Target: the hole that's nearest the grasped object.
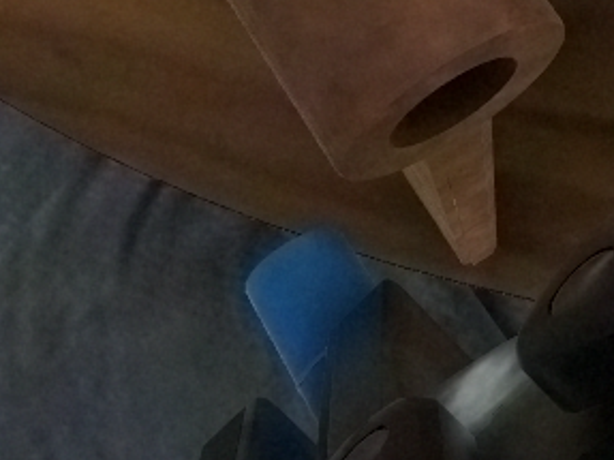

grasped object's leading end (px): [293, 261]
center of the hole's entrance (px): [453, 103]
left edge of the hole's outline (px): [389, 144]
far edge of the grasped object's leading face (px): [306, 276]
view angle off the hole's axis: 75°
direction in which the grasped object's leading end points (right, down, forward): [-0.47, -0.69, 0.55]
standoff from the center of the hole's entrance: 2.0 mm
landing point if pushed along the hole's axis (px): [282, 242]

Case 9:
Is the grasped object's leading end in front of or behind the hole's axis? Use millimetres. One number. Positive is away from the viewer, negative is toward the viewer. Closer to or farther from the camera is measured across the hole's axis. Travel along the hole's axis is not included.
8.2

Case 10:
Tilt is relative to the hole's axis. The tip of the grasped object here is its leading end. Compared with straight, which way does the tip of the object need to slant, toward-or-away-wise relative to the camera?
Toward the camera

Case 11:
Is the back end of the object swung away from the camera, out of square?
No
